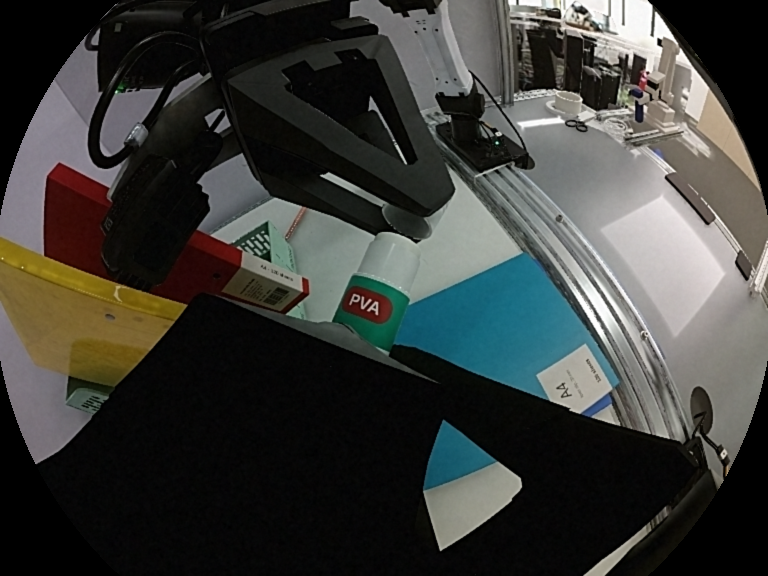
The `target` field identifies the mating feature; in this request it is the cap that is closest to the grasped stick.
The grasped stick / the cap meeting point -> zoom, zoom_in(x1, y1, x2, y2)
zoom_in(290, 170, 490, 370)
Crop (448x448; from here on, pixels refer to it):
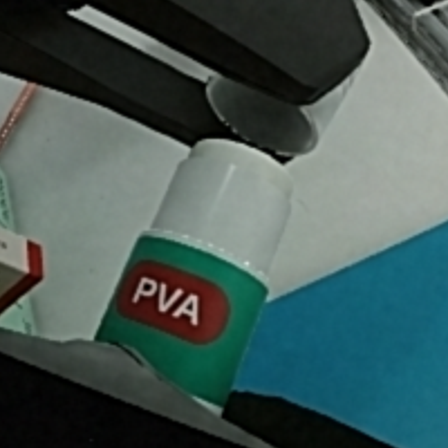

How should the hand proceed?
Swing the grasped stick's back end 9 deg left and 3 deg towards the camera, pivoting on its leading end. Shift the grasped stick 1.9 mm left and 2.3 mm away from the camera. Then slide it straight in.
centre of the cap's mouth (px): (260, 115)
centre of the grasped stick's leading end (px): (243, 165)
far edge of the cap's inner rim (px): (246, 138)
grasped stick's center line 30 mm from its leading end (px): (163, 361)
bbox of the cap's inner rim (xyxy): [210, 74, 312, 152]
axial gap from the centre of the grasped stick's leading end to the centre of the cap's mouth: 10.0 mm
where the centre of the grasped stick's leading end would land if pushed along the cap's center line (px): (275, 115)
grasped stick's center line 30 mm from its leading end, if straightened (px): (132, 344)
